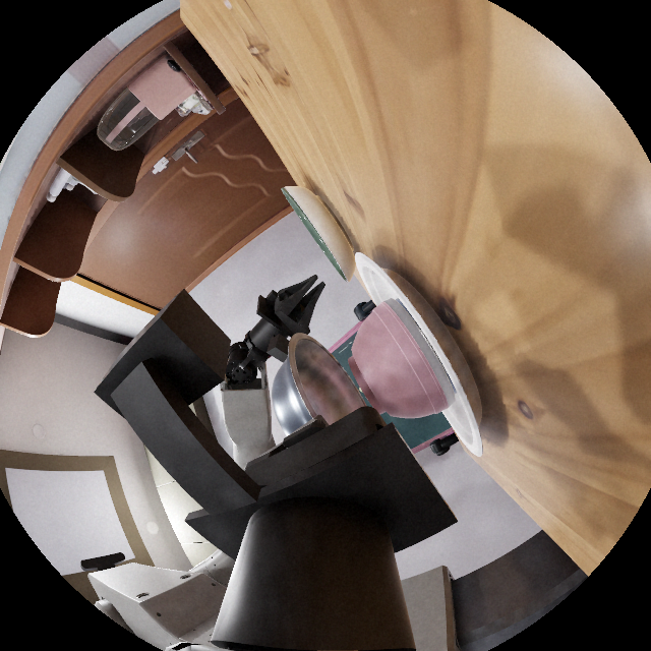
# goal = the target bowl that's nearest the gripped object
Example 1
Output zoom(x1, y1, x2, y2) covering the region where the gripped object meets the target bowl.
zoom(220, 310, 420, 510)
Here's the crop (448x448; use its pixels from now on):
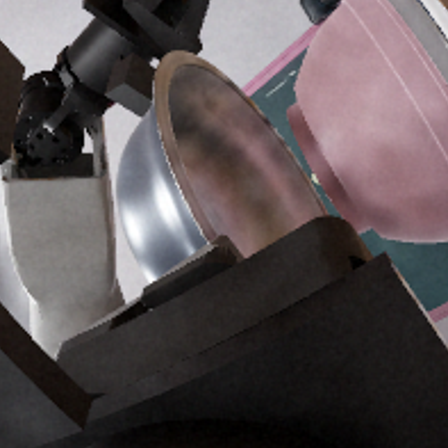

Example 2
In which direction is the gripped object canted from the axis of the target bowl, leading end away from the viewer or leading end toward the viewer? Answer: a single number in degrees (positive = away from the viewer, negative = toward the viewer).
-5

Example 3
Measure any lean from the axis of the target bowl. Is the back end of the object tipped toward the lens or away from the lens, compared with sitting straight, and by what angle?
Away from the lens, 5°

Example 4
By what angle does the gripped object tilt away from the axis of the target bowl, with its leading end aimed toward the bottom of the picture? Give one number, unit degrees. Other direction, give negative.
-1
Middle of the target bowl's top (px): [324, 170]
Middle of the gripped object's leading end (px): [271, 192]
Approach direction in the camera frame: [0.83, -0.53, -0.14]
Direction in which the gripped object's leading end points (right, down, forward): [0.80, -0.56, -0.21]
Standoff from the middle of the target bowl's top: 25.0 mm
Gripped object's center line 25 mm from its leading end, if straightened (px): [225, 218]
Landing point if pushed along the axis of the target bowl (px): [319, 165]
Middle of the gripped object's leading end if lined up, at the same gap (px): [277, 197]
